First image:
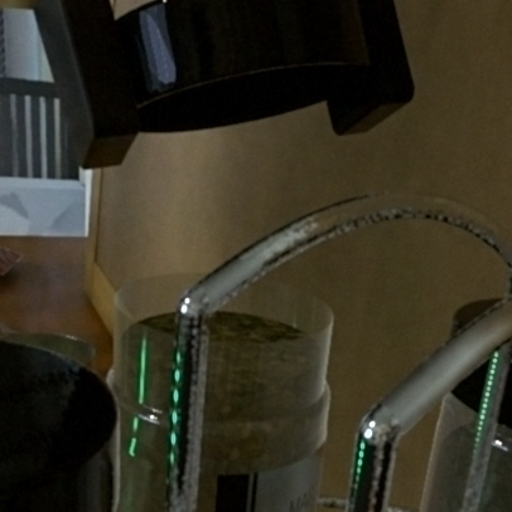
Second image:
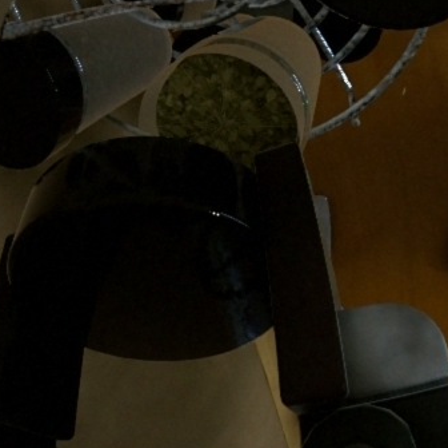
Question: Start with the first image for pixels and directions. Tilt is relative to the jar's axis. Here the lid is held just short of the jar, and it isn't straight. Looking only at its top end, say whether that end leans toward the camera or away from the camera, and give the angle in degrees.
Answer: Away from the camera, 14°

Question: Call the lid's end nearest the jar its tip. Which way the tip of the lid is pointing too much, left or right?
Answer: It points too much to the right.

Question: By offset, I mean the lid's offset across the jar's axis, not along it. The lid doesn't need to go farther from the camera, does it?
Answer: No, it doesn't.

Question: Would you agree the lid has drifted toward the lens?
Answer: No

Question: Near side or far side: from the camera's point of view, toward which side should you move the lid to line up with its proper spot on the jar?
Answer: Near side

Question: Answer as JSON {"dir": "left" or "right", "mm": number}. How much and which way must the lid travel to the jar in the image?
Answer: {"dir": "left", "mm": 1.0}

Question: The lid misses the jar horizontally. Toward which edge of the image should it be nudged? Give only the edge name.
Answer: left
